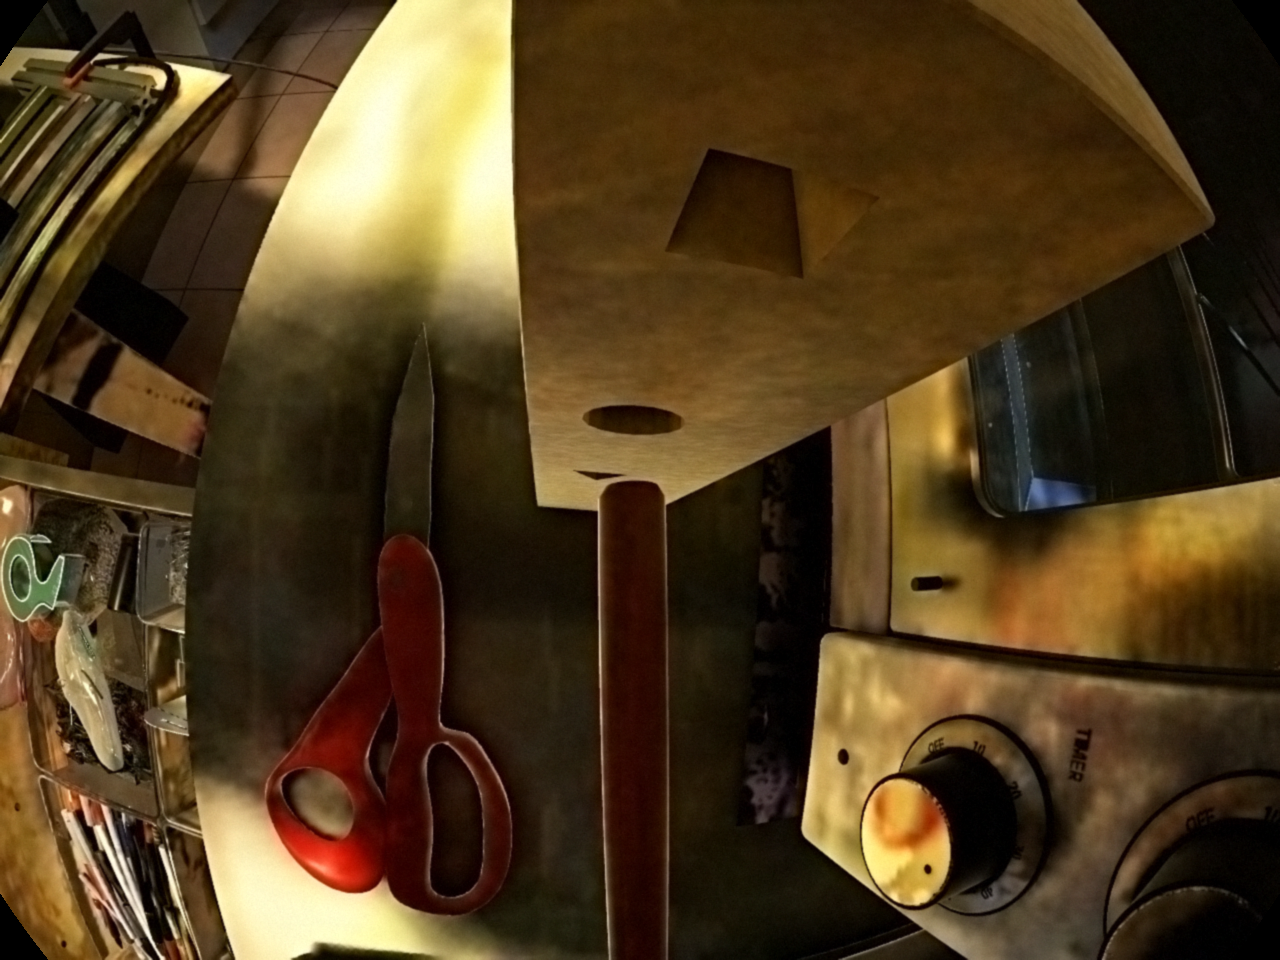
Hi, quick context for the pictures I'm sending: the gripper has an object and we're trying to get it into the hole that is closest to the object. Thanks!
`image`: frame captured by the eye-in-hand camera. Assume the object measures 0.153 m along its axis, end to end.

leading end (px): (632, 485)
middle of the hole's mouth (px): (633, 421)
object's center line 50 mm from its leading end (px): (636, 844)
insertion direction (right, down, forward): [0.05, -0.98, 0.17]
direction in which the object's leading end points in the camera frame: [-0.01, -0.98, 0.19]
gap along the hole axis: 6.1 mm
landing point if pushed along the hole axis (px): (634, 440)

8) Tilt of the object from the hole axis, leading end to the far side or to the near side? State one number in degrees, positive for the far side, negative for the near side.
1

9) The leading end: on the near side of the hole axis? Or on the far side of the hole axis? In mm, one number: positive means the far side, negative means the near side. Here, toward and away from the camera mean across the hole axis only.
9.2

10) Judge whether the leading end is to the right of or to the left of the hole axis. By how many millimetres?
right, 0.3 mm

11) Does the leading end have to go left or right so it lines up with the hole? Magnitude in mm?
left, 0.3 mm

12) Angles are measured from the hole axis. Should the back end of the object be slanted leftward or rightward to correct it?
It should be slanted leftward.

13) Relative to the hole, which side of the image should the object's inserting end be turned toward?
Right
